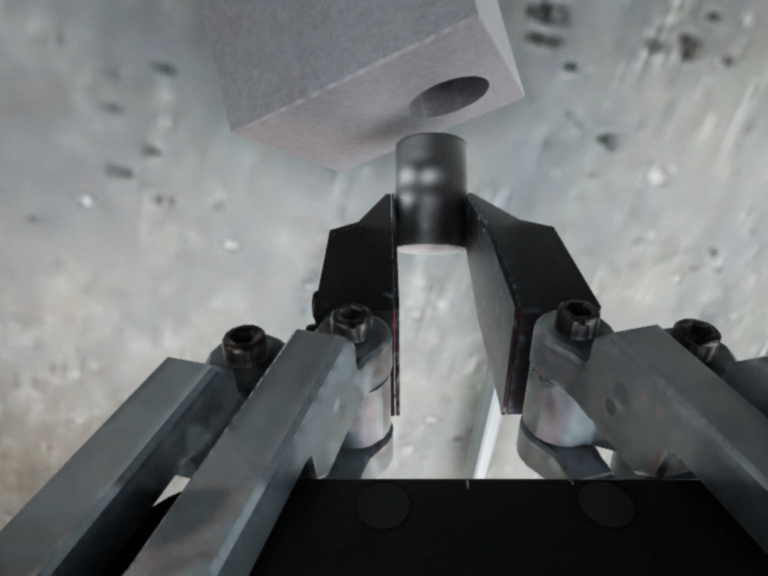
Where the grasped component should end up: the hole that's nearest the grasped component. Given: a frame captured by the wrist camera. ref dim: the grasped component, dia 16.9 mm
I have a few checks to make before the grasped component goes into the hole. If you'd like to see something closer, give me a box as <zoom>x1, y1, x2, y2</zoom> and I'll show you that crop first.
<zoom>280, 20, 520, 260</zoom>
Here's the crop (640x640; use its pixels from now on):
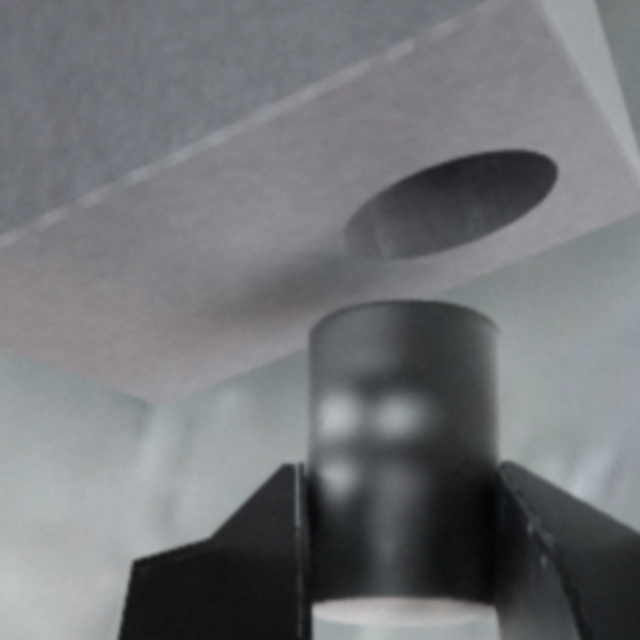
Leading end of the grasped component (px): (404, 331)

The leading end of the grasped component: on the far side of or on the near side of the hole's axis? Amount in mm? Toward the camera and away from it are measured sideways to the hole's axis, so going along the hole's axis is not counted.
Far side, 5.3 mm

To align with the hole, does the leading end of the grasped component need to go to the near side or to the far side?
Near side
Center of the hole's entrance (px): (449, 208)
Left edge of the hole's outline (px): (343, 243)
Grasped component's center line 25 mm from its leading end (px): (400, 611)
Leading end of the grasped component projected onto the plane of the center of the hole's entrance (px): (383, 254)
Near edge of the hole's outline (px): (440, 163)
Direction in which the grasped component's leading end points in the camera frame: [0.02, -1.00, 0.07]
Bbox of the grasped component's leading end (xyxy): [308, 297, 501, 361]
